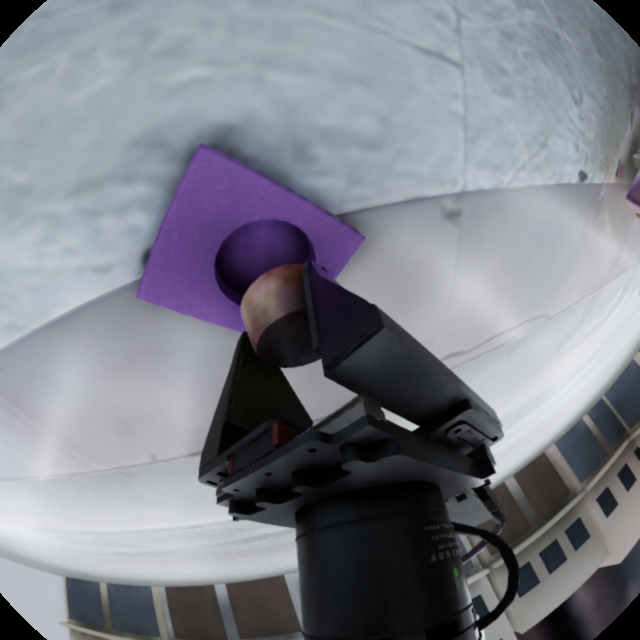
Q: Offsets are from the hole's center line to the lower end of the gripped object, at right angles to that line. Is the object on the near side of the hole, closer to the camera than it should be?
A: No

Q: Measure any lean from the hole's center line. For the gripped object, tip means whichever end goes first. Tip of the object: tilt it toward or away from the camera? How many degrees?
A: Away, 9.9°

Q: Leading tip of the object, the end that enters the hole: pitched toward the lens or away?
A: Toward the lens

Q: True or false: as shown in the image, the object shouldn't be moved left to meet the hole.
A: False
